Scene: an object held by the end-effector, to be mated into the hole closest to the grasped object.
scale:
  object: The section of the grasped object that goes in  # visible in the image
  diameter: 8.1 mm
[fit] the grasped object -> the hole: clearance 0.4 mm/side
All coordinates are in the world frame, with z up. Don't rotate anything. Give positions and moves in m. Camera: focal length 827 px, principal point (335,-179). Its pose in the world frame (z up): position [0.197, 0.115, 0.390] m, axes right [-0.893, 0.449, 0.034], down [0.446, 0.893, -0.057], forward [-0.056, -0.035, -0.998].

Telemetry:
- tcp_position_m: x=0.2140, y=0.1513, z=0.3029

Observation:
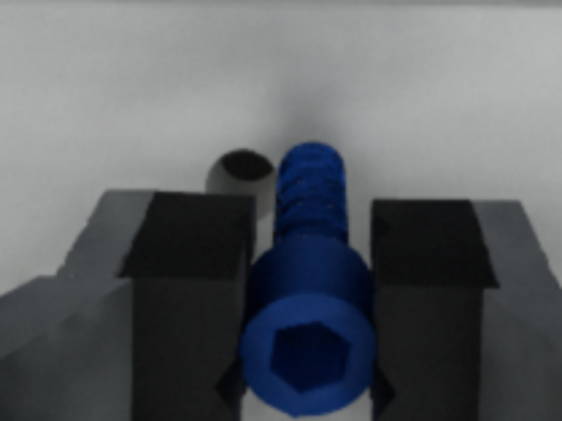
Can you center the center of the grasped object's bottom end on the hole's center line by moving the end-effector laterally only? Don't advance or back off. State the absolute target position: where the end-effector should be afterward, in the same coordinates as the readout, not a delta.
x=0.2229, y=0.1501, z=0.3029
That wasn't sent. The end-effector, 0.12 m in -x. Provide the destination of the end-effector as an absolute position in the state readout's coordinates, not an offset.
x=0.0940, y=0.1513, z=0.3029
